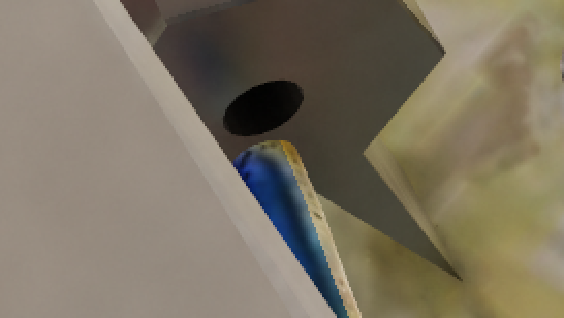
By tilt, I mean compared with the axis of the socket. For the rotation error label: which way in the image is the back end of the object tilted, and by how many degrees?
Left, 3°
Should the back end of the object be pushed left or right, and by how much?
Right, 3°
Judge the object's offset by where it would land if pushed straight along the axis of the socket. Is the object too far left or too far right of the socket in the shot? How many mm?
Left, 2.6 mm
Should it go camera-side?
Yes.
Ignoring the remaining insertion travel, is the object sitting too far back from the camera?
Yes.
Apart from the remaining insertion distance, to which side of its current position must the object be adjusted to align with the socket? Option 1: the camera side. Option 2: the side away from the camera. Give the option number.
1
